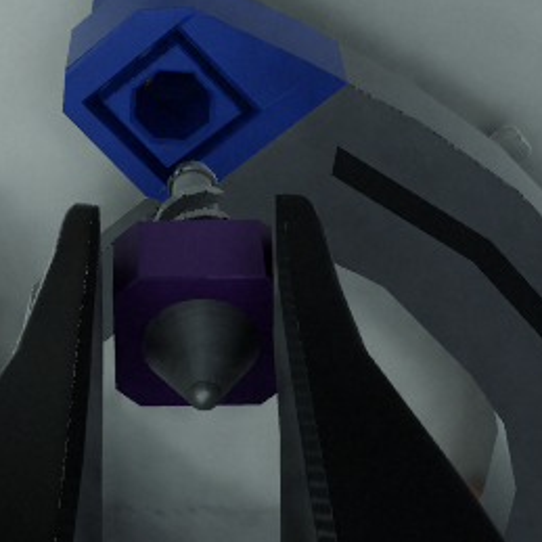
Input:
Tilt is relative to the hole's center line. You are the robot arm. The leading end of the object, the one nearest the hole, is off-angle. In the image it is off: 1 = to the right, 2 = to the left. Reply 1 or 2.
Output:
2
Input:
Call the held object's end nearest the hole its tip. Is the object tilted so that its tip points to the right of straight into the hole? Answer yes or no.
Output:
no
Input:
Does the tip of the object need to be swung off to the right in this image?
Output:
Yes.
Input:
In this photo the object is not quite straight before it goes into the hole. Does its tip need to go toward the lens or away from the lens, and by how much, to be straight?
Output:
Away from the lens, 7°
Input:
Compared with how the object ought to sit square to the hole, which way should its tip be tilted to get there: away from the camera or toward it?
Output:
Away from the camera
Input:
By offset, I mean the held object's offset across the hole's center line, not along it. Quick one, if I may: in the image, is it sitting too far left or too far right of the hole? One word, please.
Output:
right
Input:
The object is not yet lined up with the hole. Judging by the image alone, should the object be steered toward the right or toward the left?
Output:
Toward the left
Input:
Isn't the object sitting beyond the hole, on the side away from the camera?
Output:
No
